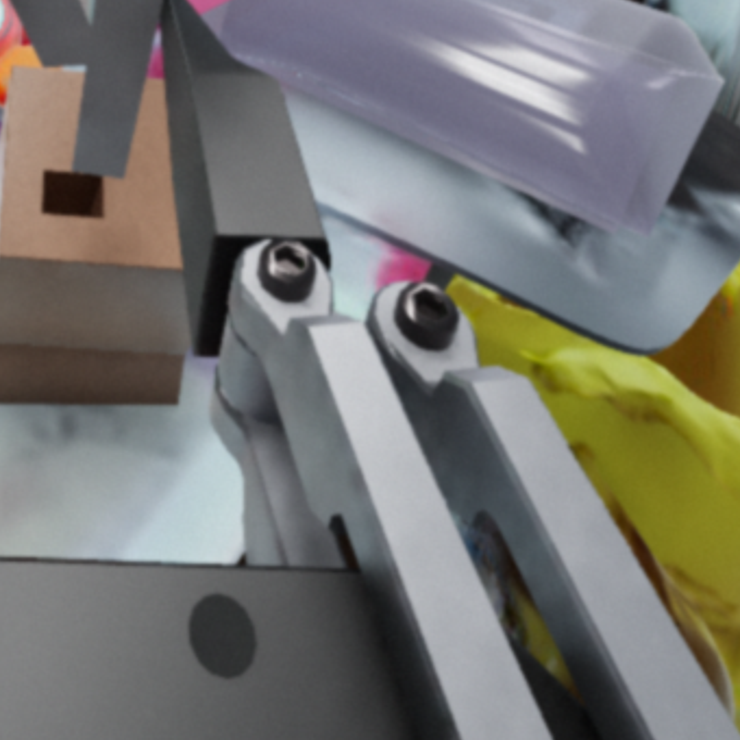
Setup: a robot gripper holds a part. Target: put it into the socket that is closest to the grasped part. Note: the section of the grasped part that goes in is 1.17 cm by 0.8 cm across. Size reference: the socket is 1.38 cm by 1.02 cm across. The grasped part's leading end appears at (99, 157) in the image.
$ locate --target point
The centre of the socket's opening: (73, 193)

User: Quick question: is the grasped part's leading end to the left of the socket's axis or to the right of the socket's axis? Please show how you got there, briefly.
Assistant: Leading end at (99, 157), socket at (73, 193)
Gap along the axis ≈ 18.4 mm
Pushed straight in, it lands at (86, 198)
Its miss has a component of 13.7 px right
Scale that way ≈ 4.48 px/mm
Offset = 13.7 / 4.48 = 3.1 mm
Answer: right
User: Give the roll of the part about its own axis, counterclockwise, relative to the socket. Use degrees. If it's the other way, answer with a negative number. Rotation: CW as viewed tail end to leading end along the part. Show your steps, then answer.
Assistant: Across its leading end, its midline runs from (73, 153) to (125, 161)
Matched to the socket, that would run from (73, 156) to (125, 159)
So it's rolled about 6° clockwise
Answer: -6
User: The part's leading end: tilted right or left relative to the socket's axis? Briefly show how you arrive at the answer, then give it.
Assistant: Leading end at (99, 157)
30 mm back along its center line: (116, 76)
If it were straight, that would be at (125, 78)
The difference has a component of 8.8 px left
At about 5.35 px/mm, that's 8.8 / 5.35 = 1.6 mm
Its tail end leans asin(1.6 / 30) = 3° that way, so its leading end points right
Answer: right
